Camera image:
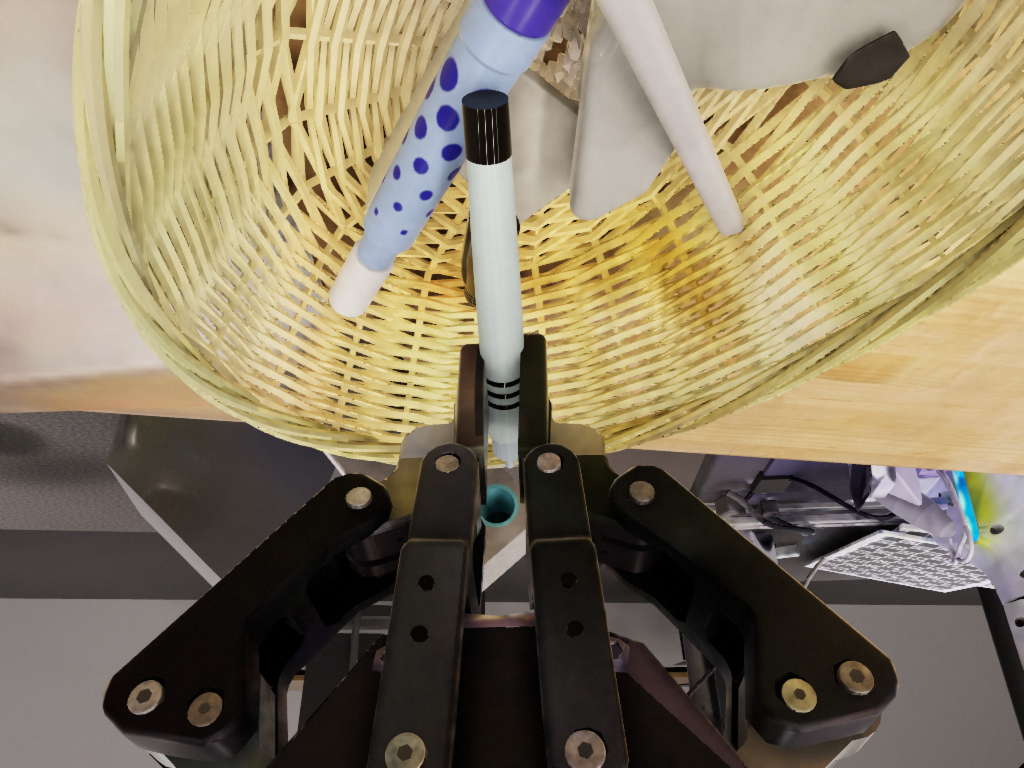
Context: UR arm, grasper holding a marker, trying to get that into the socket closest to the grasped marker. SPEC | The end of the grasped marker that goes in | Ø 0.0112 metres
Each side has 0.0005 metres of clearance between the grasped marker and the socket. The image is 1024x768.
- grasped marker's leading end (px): (510, 466)
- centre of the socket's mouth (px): (496, 505)
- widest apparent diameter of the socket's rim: 37 px
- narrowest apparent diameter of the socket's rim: 35 px
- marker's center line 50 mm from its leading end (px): (501, 336)
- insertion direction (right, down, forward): [0.02, 0.45, 0.89]
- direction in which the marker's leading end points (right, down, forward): [0.04, 0.71, 0.70]
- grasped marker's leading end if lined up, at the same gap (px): (492, 470)
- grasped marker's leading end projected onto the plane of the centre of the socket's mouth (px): (512, 502)
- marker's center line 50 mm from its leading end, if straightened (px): (506, 390)
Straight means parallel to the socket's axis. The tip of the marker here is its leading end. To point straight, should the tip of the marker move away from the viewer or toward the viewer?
away
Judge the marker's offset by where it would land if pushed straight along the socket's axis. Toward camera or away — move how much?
0.6 mm toward the camera.
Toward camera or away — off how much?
0.6 mm away from the camera.
